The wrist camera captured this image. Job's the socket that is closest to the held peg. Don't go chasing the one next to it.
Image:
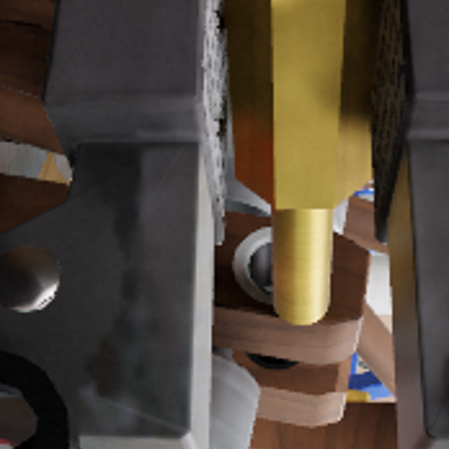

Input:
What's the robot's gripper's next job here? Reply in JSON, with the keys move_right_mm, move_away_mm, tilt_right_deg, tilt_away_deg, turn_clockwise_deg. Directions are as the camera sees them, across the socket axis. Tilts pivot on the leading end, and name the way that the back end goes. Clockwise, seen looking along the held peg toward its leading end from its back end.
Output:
{"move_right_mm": -1.9, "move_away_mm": 4.7, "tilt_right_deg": 1, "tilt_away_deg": -1, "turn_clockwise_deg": 0}
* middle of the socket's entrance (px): [281, 265]
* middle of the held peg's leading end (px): [300, 306]
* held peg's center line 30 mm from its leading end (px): [305, 59]
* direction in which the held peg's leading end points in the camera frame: [0.03, 0.62, 0.78]
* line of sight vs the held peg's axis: 33 degrees
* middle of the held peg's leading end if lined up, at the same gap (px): [281, 263]
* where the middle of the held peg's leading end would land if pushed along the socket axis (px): [300, 309]
